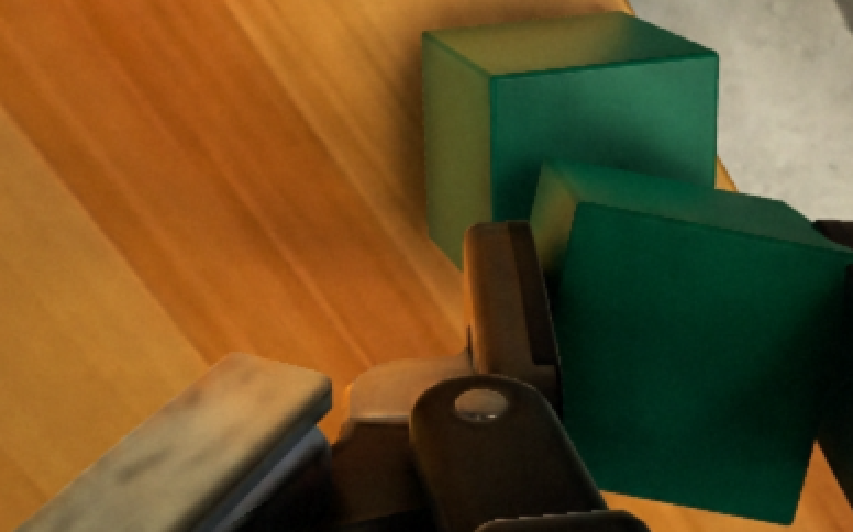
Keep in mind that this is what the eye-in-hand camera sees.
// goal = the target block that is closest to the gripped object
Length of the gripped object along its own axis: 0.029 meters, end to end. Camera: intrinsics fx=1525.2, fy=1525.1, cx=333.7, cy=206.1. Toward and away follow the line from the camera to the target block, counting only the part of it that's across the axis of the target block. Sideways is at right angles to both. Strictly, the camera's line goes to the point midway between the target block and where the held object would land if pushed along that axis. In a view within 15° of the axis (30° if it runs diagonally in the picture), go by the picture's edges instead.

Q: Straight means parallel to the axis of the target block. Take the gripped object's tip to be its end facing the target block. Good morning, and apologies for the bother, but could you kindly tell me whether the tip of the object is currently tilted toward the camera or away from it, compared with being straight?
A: Away
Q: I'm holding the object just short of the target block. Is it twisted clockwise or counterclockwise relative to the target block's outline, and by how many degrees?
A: Clockwise, 15 degrees.
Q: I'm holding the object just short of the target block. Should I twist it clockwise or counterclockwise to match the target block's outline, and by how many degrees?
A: Counterclockwise, 15 degrees.
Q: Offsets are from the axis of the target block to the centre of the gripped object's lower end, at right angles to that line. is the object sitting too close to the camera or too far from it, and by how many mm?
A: too far from the camera, 8.3 mm
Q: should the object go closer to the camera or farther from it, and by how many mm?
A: closer to the camera, 8.3 mm
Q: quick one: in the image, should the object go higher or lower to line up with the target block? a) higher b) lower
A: a
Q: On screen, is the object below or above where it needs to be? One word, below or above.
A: below
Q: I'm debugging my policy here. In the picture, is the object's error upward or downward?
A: Downward
